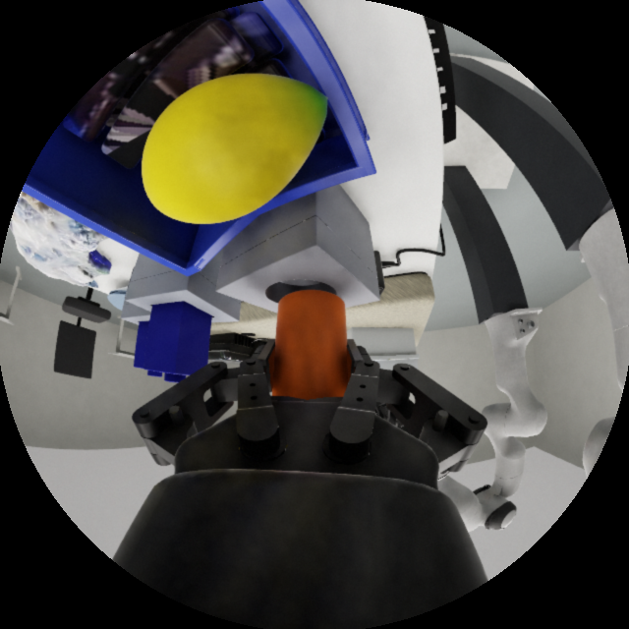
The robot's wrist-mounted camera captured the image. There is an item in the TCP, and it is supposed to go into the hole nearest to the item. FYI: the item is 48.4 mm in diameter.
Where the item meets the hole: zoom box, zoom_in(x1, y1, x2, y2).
zoom_in(240, 230, 410, 400)
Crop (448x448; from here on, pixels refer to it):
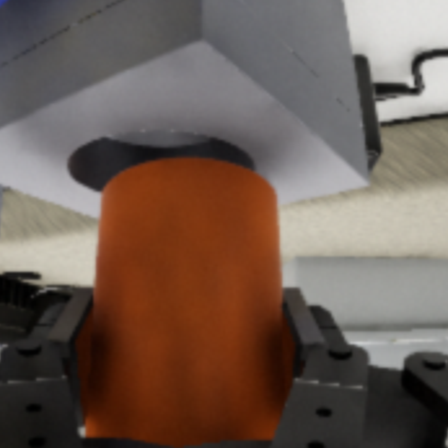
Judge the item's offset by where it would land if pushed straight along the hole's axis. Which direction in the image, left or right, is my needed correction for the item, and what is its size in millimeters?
Left, 8 mm
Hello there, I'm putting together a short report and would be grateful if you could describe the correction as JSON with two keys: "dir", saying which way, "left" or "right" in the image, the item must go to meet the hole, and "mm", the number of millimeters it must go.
{"dir": "left", "mm": 8}
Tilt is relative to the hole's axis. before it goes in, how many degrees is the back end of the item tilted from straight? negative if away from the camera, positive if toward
+8.1°
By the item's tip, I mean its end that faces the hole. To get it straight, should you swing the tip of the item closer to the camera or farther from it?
closer
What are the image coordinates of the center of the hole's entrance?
(160, 172)
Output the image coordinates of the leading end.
(189, 202)
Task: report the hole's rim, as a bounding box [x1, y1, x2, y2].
[67, 131, 254, 202]
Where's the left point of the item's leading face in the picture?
(101, 200)
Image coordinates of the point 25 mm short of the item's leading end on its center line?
(188, 288)
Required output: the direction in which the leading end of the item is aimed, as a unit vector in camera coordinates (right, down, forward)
[0.01, -0.91, 0.42]
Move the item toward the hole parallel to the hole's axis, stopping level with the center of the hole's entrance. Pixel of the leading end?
(189, 171)
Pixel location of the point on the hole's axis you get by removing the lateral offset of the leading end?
(160, 202)
